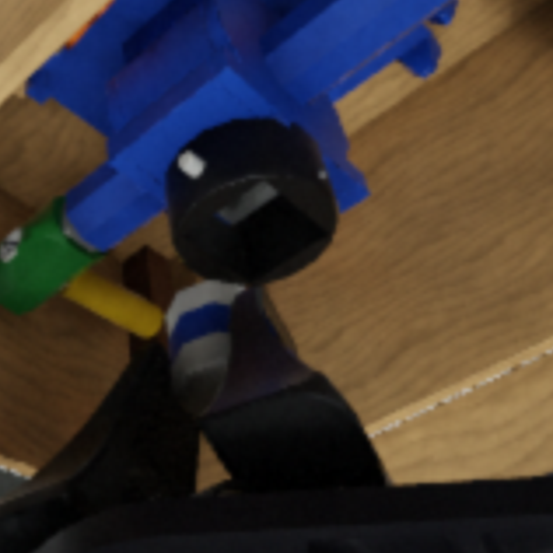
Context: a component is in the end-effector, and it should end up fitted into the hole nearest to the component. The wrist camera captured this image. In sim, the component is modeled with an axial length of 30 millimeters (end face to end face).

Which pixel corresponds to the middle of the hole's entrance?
(256,235)

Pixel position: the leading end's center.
(210,306)

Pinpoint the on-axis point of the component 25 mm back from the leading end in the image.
(220,379)

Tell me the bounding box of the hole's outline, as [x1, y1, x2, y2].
[181, 179, 330, 283]

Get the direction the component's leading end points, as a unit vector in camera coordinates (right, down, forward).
[-0.03, -0.68, 0.74]

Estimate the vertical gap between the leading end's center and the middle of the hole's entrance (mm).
18.2 mm

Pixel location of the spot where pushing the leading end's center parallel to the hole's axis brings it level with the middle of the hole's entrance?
(201,255)

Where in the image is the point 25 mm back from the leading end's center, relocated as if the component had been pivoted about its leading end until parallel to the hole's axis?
(224,386)

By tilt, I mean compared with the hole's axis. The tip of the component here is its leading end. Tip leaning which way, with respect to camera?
Away from the camera.

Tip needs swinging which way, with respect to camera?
Toward the camera.

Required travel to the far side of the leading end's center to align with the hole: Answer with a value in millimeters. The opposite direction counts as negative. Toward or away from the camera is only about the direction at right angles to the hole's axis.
-3.8

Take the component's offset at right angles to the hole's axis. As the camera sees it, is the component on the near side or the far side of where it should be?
the far side

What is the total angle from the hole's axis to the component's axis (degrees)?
7°
